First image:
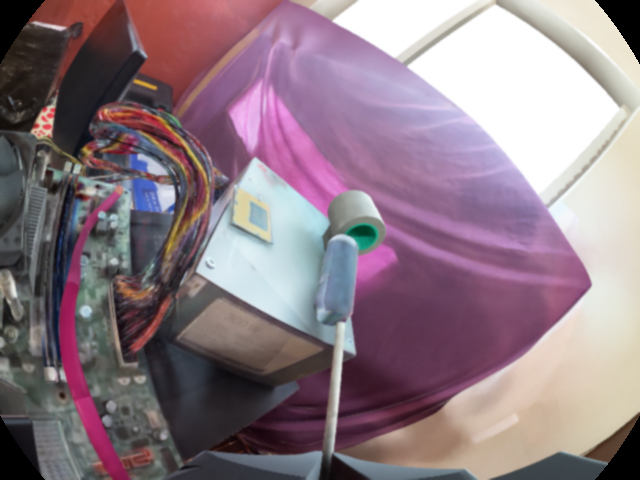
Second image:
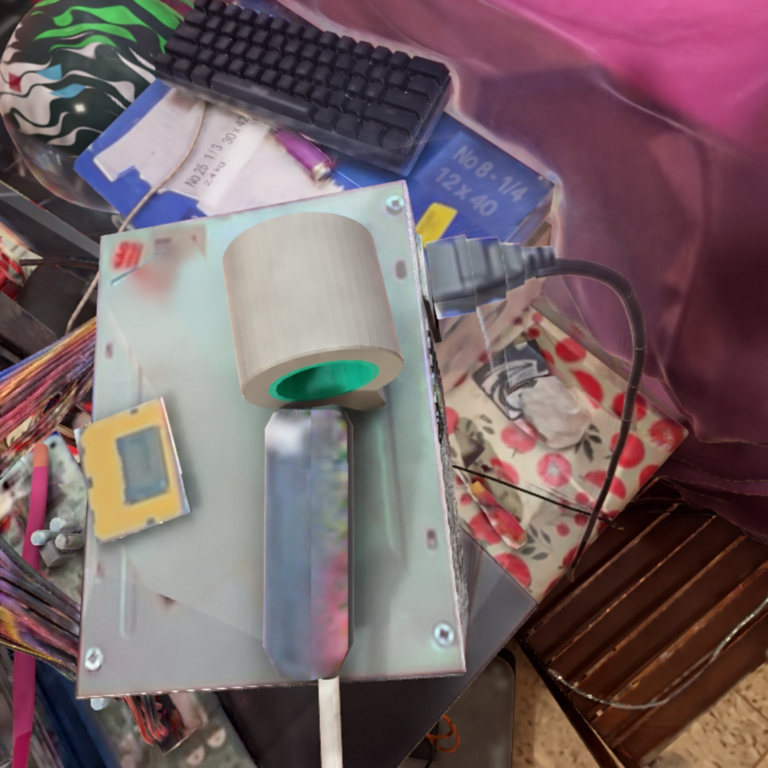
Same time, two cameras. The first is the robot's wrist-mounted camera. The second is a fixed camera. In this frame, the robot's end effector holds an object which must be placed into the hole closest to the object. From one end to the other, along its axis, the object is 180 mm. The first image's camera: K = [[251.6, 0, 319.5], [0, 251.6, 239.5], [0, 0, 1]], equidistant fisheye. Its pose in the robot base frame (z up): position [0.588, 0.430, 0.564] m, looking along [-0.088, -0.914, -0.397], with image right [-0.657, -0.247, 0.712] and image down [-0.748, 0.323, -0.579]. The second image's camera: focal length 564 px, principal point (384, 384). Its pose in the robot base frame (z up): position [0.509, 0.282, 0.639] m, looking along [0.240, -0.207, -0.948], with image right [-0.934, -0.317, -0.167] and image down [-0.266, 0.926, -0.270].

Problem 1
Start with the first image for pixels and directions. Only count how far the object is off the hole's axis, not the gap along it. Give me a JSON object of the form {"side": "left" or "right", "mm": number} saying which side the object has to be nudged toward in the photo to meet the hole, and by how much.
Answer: {"side": "right", "mm": 13.3}

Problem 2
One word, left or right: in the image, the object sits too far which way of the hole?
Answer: left

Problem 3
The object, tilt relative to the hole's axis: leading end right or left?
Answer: Right

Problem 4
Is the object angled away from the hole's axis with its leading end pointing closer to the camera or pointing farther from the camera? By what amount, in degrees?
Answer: Farther, 7°

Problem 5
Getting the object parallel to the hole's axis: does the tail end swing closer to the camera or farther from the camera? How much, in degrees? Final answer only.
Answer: Farther, 7°
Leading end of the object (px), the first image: (343, 243)
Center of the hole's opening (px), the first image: (361, 237)
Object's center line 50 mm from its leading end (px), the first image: (336, 300)
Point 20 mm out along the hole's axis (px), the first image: (368, 257)
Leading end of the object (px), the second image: (309, 408)
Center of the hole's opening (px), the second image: (324, 382)
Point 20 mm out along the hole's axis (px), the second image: (340, 464)
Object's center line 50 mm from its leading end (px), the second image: (312, 611)
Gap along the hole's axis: 1.8 mm
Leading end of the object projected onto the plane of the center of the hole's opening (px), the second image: (308, 401)
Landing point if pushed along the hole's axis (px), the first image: (342, 241)

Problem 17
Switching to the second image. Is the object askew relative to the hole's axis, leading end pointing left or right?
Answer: Right

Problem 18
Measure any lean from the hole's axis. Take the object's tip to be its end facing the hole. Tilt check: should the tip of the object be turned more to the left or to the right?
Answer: left
